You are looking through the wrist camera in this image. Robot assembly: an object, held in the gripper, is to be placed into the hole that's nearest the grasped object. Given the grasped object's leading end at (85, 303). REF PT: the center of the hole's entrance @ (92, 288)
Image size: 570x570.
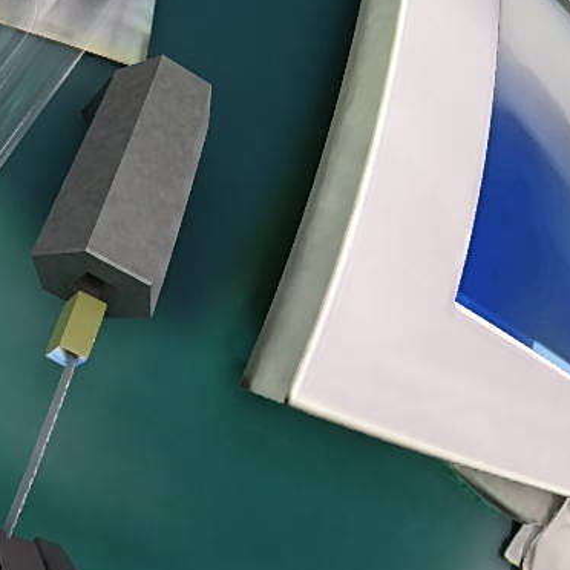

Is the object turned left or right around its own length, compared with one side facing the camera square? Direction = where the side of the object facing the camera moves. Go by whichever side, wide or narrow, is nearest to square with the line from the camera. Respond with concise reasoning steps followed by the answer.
Across its leading end, its midline runs from (72, 296) to (99, 309)
Square to the camera, that would run from (71, 298) to (100, 308)
So it's rolled about 14° right
Final answer: Right

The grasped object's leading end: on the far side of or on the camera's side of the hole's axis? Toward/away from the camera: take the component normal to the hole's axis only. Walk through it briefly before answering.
Leading end at (85, 303), hole at (92, 288)
Gap along the axis ≈ 2.1 mm
Pushed straight in, it lands at (89, 293)
Its miss has a component of 6.1 px away from the camera
Scale that way ≈ 2.33 px/mm
Offset = 6.1 / 2.33 = 2.6 mm
Final answer: Far side

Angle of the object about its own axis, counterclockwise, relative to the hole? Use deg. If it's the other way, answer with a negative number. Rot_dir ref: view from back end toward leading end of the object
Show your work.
Across its leading end, its midline runs from (72, 296) to (99, 309)
Matched to the hole, that would run from (72, 296) to (98, 309)
So it's rolled about 2° counterclockwise
Final answer: +2

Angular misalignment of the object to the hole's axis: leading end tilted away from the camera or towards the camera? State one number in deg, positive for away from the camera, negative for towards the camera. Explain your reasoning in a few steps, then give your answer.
If it were straight, the object would be seen about 66° from end-on
It's seen about 64° from end-on
Its back end leans 66 - 64 = 2° towards the camera, so its leading end points away from the camera
Final answer: +2

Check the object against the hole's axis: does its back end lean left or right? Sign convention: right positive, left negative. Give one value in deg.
+1

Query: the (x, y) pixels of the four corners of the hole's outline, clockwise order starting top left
(67, 287), (87, 271), (118, 288), (96, 302)

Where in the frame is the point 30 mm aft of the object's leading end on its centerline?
(25, 457)

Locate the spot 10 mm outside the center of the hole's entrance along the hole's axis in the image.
(72, 336)

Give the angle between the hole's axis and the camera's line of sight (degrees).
65°

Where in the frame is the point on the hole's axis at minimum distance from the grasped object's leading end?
(88, 297)
